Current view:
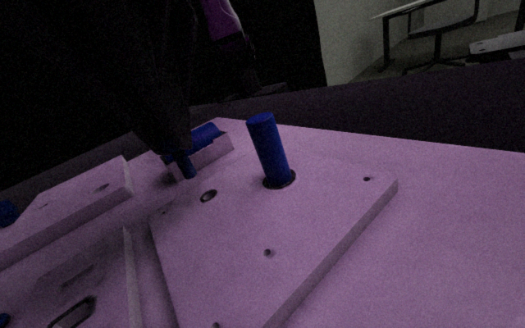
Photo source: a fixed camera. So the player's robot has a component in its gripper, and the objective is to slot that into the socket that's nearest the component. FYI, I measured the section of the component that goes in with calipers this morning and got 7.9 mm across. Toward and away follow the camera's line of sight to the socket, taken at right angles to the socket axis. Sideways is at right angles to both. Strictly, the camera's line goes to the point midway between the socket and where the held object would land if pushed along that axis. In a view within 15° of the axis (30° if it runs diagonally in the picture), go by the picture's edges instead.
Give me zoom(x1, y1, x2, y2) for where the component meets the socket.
zoom(150, 130, 260, 240)
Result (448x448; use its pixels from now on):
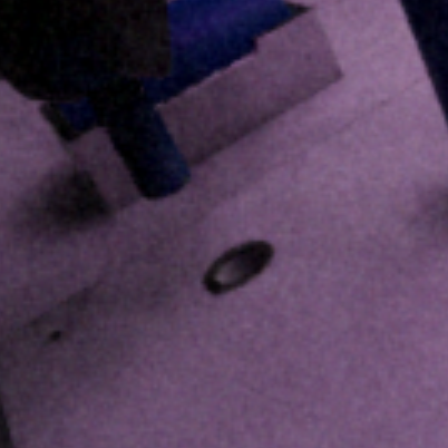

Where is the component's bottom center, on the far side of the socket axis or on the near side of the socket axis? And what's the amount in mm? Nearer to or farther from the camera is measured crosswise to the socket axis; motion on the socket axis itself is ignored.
near side, 1.5 mm
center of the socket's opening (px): [238, 265]
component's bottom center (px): [168, 186]
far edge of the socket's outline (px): [231, 254]
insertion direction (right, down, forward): [0.31, 0.83, 0.47]
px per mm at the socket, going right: 6.3

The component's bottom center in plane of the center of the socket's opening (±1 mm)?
no
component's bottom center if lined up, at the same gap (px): [185, 173]
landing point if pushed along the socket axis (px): [223, 279]
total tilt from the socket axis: 1 deg
